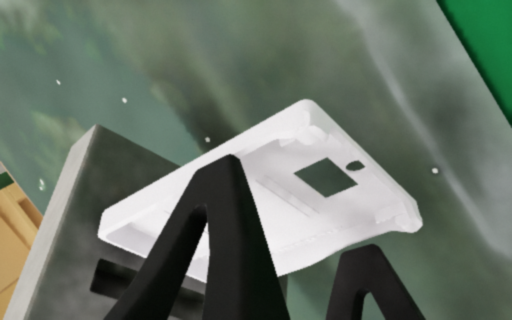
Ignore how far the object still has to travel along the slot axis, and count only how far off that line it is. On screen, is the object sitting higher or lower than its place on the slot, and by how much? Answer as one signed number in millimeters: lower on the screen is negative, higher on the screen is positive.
+16.7 mm
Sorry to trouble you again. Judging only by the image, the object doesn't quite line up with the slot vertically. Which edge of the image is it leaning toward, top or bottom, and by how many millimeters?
Top, 16.7 mm
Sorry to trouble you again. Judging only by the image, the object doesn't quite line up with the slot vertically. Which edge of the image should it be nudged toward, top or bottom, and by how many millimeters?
Bottom, 16.7 mm
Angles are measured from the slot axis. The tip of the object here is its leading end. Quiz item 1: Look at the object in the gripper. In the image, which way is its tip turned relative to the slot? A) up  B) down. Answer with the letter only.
B
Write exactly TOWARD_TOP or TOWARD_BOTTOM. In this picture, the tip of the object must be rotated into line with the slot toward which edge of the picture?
TOWARD_TOP
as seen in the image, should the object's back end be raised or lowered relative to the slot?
it should be lowered.
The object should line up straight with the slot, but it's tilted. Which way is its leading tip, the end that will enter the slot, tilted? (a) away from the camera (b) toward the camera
b
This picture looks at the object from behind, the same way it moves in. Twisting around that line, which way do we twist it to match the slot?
Clockwise.
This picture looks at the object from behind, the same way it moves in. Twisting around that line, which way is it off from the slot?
Counterclockwise.
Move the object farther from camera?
Yes
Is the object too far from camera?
No
